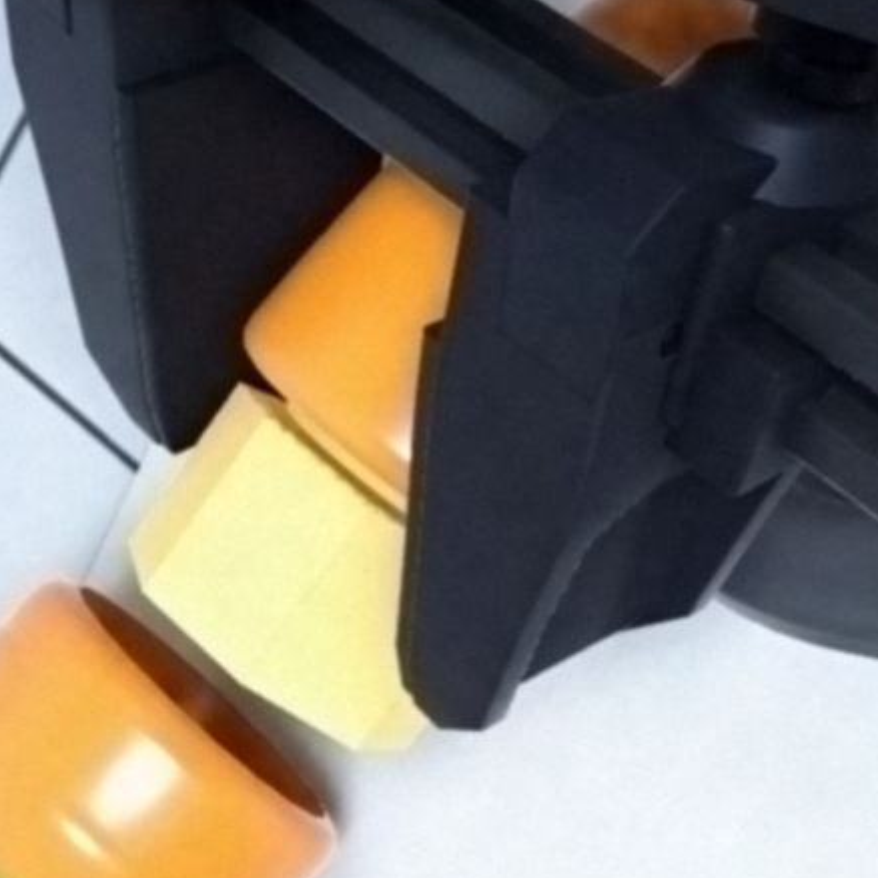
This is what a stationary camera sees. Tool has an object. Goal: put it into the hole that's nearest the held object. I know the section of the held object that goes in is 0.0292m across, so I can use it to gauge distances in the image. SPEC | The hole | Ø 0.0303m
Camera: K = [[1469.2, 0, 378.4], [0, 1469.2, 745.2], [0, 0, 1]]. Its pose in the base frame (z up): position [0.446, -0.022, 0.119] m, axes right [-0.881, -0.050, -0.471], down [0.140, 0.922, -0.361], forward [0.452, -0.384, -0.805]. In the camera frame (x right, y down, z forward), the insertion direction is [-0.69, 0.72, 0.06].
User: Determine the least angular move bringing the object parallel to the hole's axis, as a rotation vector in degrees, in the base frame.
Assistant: [8, -9, 2]
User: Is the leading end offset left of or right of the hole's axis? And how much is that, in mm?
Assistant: right, 0.6 mm
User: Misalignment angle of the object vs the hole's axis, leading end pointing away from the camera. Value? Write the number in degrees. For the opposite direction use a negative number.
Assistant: 10.1
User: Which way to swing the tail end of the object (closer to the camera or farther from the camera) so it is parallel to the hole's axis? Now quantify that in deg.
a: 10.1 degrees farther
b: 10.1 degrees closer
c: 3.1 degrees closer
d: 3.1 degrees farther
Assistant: a
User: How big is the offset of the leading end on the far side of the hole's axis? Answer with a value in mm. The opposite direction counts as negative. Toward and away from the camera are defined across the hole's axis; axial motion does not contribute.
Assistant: -0.4
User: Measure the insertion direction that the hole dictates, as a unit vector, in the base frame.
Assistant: [0.74, 0.67, 0.02]
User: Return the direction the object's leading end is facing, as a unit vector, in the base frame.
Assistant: [0.75, 0.64, -0.18]
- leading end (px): (267, 647)
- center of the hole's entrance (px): (205, 703)
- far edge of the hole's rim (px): (217, 690)
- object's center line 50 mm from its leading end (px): (618, 181)
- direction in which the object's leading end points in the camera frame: [-0.60, 0.76, 0.24]
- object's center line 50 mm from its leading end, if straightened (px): (652, 244)
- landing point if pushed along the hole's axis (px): (209, 708)
